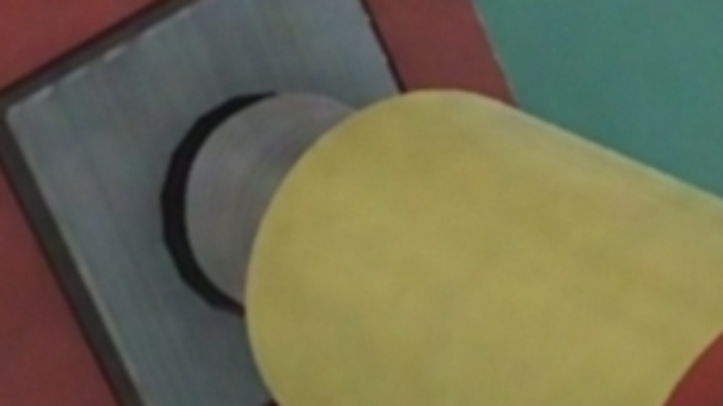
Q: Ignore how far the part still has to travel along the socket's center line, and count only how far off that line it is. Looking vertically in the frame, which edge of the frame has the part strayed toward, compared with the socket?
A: The top edge

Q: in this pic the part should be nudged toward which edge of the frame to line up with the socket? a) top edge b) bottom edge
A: b

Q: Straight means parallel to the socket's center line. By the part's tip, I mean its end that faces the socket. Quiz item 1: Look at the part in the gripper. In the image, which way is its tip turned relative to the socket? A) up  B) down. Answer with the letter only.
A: A

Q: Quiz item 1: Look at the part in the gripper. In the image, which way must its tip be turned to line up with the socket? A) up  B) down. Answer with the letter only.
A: B

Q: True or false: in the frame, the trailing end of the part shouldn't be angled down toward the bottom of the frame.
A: True

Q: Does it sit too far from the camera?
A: No.

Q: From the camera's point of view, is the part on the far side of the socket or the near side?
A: The near side

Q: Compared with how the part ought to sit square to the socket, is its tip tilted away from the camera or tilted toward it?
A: Away from the camera

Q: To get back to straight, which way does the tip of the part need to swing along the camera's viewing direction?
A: Toward the camera

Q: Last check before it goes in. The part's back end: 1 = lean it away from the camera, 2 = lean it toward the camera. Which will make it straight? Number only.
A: 1
